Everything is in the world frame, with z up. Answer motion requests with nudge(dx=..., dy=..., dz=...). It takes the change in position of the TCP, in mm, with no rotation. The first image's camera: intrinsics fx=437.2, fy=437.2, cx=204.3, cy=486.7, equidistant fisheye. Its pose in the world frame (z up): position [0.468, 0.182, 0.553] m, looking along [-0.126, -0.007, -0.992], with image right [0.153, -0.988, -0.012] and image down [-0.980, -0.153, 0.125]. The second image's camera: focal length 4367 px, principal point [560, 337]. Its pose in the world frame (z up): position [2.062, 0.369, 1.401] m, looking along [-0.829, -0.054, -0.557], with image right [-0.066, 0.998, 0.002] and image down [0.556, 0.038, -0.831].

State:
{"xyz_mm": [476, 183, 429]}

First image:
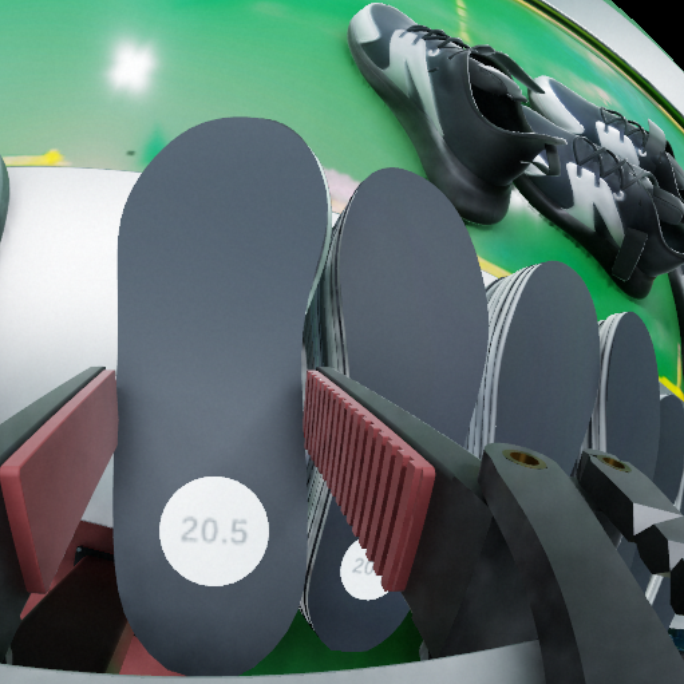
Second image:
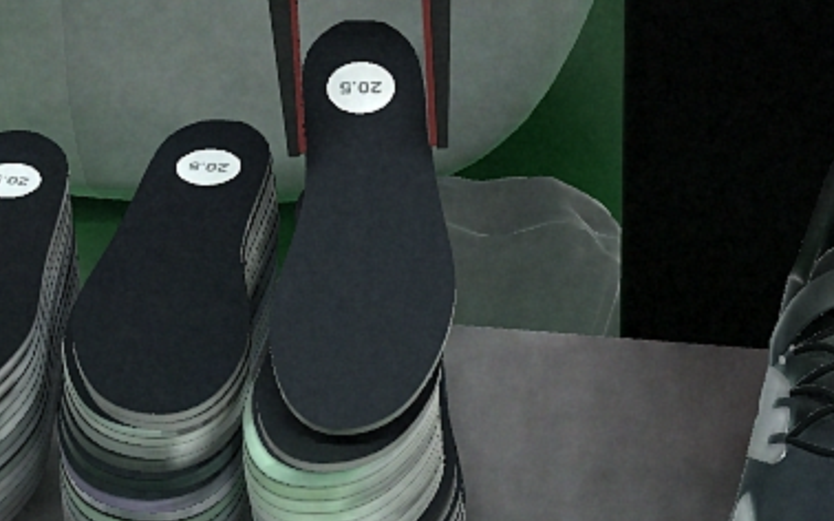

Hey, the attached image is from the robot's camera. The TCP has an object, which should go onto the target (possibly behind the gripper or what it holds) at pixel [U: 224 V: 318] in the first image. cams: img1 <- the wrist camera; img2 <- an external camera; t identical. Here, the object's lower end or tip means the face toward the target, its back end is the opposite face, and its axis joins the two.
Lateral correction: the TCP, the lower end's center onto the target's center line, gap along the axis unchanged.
nudge(dx=6, dy=-5, dz=0)
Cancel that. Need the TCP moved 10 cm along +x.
nudge(dx=100, dy=0, dz=0)
